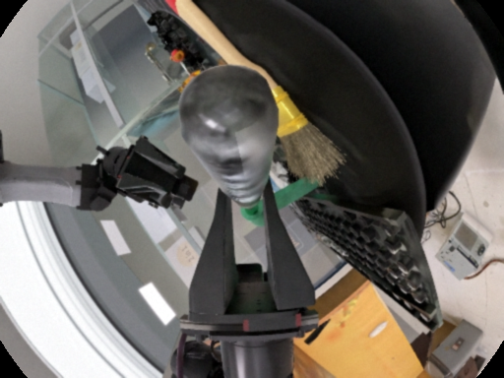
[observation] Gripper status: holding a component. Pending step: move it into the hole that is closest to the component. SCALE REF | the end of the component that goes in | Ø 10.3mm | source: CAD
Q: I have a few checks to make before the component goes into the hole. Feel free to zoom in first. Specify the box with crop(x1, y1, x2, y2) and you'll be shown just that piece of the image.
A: crop(190, 160, 290, 260)
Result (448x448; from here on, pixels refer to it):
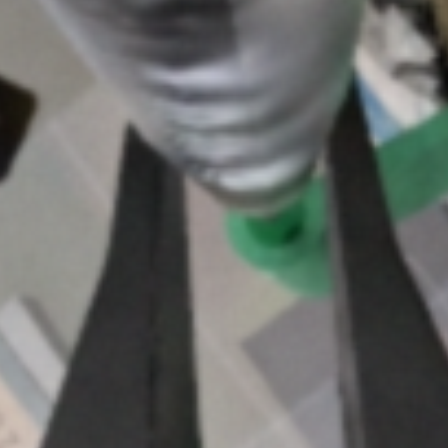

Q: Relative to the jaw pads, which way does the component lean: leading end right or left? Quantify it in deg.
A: Right, 1°

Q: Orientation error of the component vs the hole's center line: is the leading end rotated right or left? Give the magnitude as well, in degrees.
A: Left, 14°

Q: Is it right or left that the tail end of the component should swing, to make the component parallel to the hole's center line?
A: Left

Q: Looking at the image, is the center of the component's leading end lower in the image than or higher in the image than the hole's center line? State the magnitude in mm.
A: 0 mm

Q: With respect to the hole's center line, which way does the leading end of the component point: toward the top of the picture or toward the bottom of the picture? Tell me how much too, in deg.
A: Up, 6°

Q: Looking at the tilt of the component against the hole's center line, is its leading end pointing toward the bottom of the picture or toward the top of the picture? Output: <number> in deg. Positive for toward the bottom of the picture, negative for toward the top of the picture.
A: -6

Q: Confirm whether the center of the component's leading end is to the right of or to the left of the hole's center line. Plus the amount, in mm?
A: 0 mm

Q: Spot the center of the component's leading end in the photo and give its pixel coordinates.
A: [269, 211]

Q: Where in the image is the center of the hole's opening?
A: [275, 216]

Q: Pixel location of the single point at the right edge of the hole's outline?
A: [306, 214]

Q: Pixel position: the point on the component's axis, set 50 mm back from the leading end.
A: [257, 159]

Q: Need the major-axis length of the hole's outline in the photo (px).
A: 63 px

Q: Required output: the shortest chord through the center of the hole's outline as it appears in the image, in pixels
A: 59 px

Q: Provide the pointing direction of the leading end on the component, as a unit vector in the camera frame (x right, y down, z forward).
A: [0.03, 0.25, 0.97]

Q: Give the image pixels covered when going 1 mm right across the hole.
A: 4.6

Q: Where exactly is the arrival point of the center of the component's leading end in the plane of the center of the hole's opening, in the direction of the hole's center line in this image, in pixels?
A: [275, 217]
